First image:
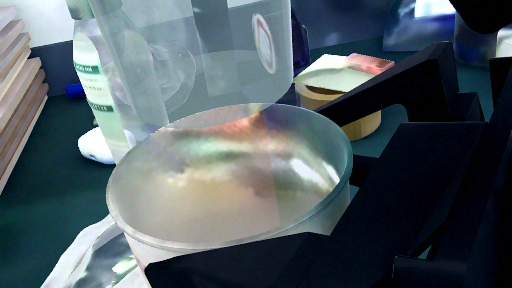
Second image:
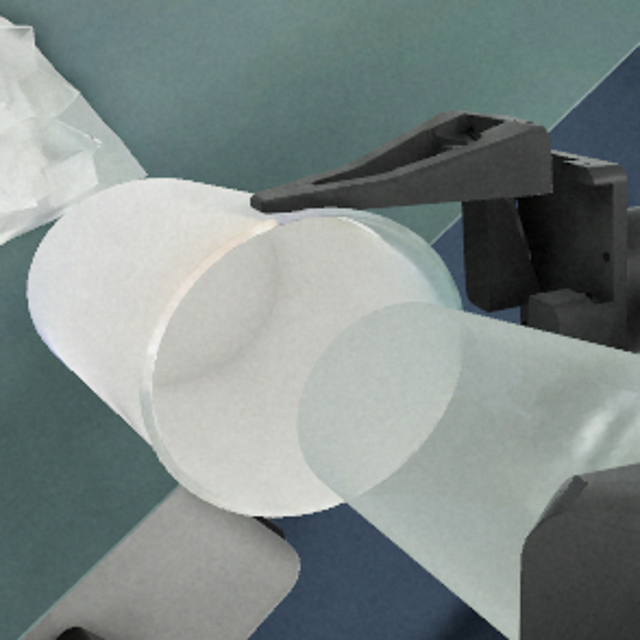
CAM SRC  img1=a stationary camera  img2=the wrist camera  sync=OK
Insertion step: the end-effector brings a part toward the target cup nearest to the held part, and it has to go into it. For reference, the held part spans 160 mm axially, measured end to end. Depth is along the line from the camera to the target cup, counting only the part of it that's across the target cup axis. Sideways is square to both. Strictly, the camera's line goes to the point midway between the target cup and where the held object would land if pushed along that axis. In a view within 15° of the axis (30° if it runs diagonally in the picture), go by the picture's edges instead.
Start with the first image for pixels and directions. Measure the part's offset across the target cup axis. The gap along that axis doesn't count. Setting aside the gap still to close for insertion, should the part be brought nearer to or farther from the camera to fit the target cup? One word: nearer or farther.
farther
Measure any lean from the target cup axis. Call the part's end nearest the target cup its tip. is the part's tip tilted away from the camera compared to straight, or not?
yes
